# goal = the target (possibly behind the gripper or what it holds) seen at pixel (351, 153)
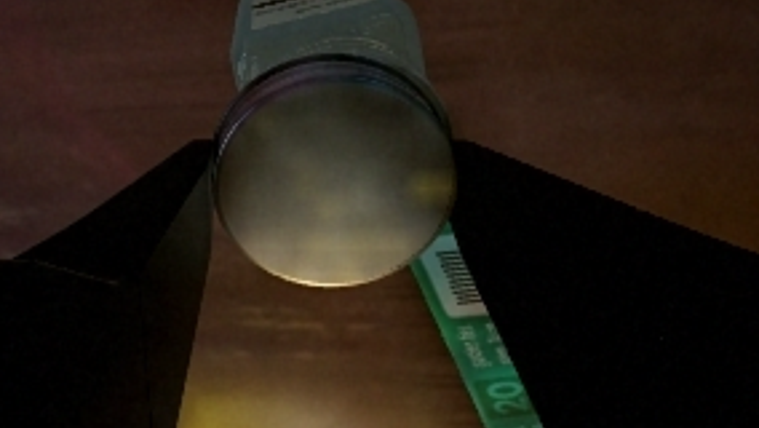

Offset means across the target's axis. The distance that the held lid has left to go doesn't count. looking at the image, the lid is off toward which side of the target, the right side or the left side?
the left side
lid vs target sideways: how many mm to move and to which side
5.2 mm, right
